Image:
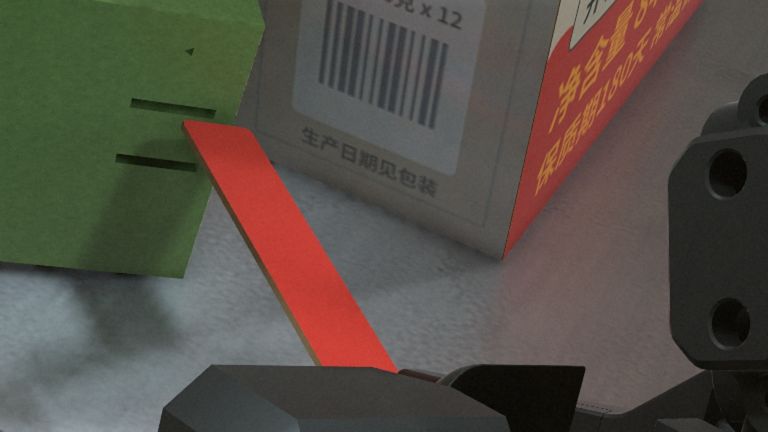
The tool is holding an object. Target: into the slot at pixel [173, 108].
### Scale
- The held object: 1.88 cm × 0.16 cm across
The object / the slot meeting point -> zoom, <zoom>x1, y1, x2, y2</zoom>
<zoom>80, 40, 370, 330</zoom>
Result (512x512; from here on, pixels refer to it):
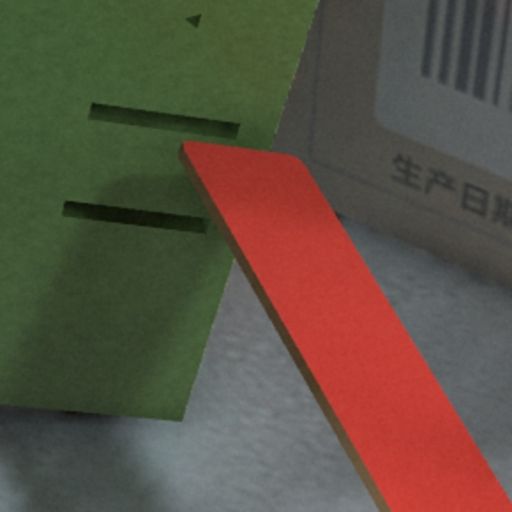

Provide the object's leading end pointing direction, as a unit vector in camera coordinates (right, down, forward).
[-0.44, -0.67, 0.60]

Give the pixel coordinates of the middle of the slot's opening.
(164,121)

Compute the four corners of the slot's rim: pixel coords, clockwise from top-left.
(91,102), (240,123), (235,139), (87,119)

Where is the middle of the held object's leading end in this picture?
(237,152)

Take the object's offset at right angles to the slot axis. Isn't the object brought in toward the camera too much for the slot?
No

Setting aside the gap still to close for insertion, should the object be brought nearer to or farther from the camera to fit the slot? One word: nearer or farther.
nearer

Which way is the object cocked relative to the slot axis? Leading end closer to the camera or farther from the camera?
Closer

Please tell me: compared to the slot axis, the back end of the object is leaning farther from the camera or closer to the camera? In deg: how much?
Farther, 8.1°

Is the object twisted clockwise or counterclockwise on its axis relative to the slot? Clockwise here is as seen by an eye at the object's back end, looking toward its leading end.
Clockwise

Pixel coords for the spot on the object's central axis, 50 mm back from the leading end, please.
(396,421)

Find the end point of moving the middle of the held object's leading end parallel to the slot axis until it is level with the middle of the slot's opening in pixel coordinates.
(229,117)

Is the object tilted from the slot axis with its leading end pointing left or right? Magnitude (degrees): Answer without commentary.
Left, 13.2°

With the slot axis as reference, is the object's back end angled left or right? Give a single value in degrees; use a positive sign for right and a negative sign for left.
13.2
